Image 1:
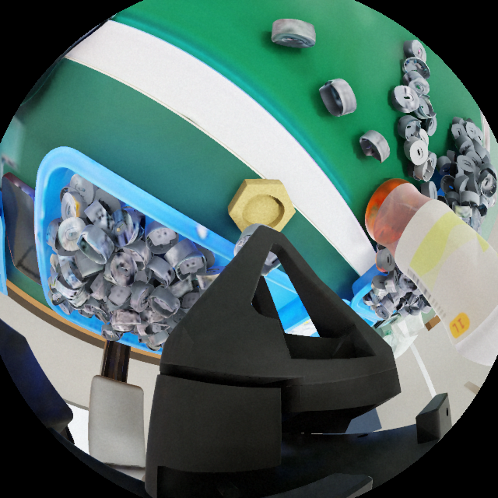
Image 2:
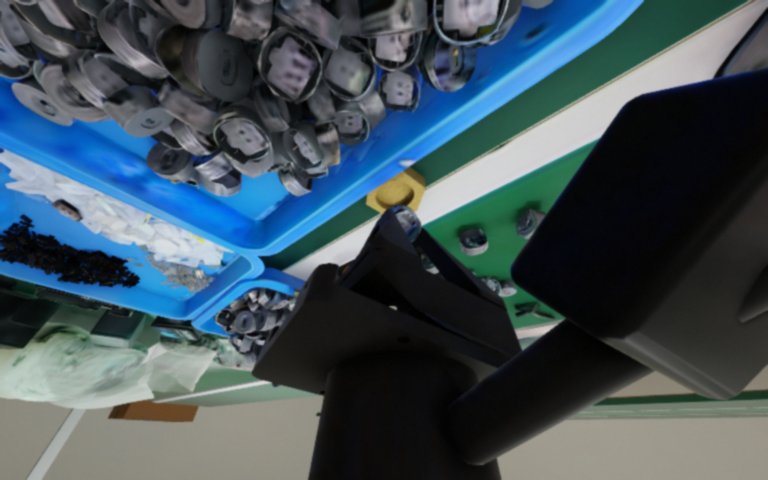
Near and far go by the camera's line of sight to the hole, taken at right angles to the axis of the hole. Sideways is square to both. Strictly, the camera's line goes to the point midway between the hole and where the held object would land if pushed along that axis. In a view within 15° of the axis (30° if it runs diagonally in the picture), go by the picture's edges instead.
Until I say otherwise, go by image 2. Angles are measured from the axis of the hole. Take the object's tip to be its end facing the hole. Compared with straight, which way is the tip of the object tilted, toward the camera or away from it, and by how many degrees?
Away from the camera, 21°
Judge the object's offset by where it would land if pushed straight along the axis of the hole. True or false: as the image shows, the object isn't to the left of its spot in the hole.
True
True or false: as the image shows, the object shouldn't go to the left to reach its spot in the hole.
False
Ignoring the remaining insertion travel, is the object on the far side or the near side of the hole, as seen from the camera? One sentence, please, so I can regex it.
It is on the near side.
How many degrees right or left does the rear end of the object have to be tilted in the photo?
10° left.
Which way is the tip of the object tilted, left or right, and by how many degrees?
Left, 10 degrees
